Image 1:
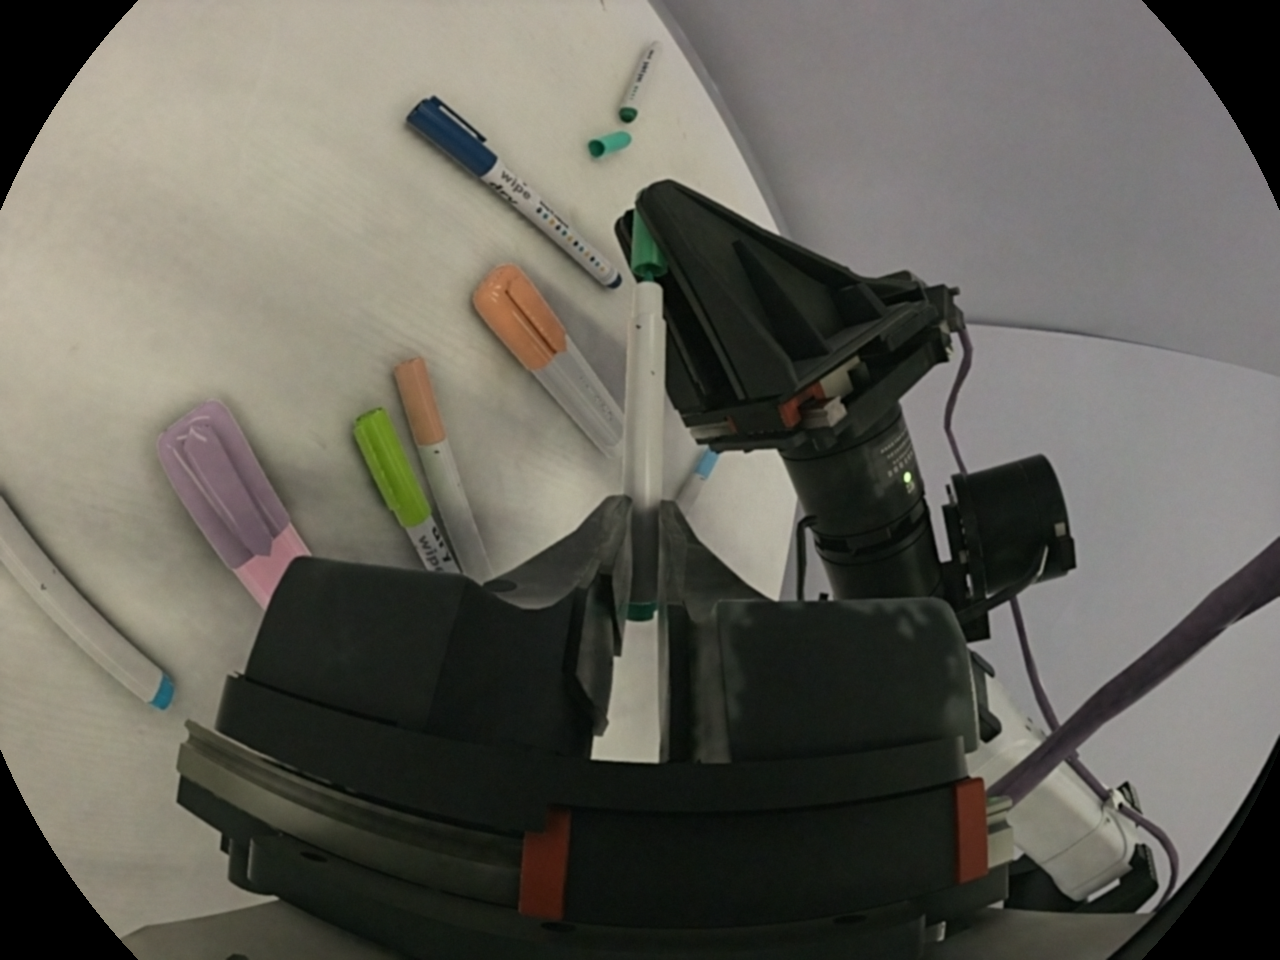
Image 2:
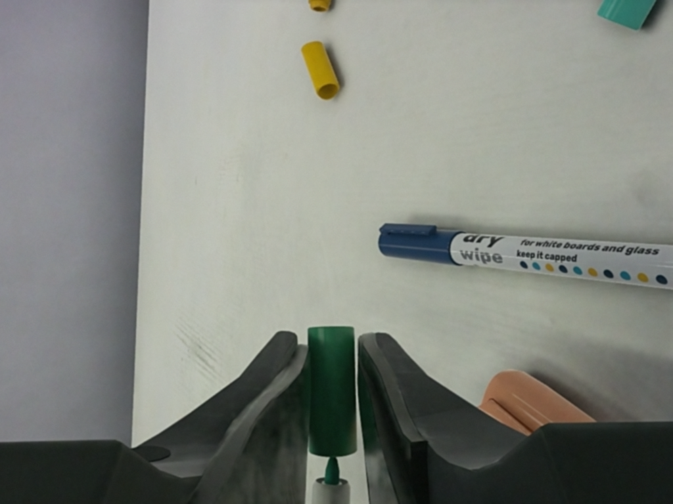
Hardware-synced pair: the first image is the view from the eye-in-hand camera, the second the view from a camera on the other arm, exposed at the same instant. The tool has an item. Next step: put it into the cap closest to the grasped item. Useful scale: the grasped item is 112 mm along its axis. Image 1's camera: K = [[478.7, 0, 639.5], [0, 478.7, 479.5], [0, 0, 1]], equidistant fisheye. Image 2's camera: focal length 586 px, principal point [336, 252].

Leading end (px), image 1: [648, 271]
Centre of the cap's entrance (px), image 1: [649, 269]
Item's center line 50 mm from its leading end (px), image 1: [644, 416]
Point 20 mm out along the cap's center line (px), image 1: [646, 325]
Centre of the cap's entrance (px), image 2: [333, 452]
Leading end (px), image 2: [333, 455]
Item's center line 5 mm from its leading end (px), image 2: [332, 476]
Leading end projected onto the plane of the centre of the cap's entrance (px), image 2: [333, 452]
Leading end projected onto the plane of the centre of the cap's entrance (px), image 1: [648, 269]
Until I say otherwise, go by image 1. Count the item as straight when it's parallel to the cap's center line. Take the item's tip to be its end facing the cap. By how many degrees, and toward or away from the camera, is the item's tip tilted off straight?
4 degrees, away from the camera.
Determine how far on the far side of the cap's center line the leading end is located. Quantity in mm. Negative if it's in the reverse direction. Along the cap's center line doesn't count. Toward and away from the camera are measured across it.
-0.1
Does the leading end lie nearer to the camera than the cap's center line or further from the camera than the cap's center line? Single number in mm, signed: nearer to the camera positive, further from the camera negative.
0.1
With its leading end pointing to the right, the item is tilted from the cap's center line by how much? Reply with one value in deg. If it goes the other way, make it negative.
-1
